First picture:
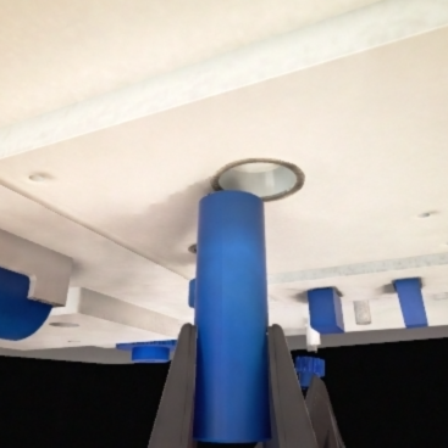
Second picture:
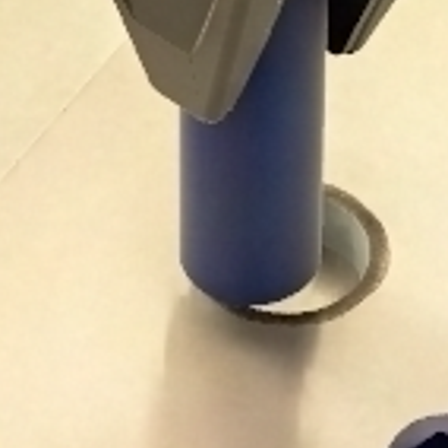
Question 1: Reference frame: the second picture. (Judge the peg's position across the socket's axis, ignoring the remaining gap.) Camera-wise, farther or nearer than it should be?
Nearer

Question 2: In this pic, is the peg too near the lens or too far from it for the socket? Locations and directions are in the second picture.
Too near

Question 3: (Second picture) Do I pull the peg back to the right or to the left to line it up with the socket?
right

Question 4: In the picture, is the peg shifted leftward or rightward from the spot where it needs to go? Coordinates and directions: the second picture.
It's shifted leftward.

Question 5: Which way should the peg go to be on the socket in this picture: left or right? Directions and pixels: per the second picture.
right
